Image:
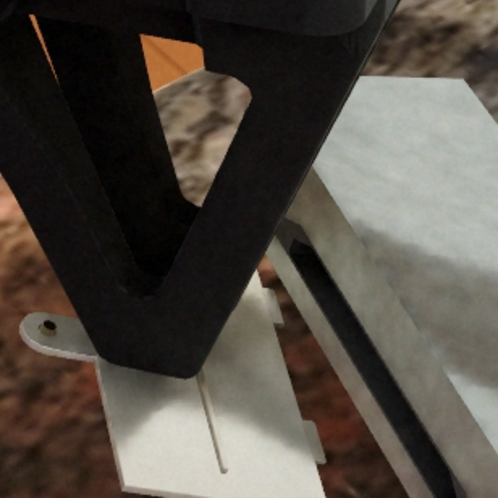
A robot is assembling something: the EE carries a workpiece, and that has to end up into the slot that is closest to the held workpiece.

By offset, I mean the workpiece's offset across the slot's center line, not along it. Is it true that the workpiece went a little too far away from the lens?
Yes
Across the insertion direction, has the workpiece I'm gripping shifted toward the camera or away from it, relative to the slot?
It has shifted away from the camera.
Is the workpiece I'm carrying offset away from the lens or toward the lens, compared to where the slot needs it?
It's offset away from the lens.
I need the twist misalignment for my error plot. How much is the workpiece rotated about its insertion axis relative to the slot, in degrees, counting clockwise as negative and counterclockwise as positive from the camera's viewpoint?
-4°
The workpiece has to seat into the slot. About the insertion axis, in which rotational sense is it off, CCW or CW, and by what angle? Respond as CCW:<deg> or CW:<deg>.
CW:4
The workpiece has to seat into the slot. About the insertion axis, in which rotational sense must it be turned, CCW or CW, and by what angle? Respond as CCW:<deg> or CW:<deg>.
CCW:4
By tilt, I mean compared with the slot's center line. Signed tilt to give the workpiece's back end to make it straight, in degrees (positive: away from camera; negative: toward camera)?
-2°
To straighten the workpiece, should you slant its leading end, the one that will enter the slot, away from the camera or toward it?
away
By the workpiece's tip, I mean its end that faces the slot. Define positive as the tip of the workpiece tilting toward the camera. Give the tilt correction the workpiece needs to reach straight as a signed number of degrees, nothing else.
-2
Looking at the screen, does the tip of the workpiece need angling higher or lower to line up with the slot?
Higher
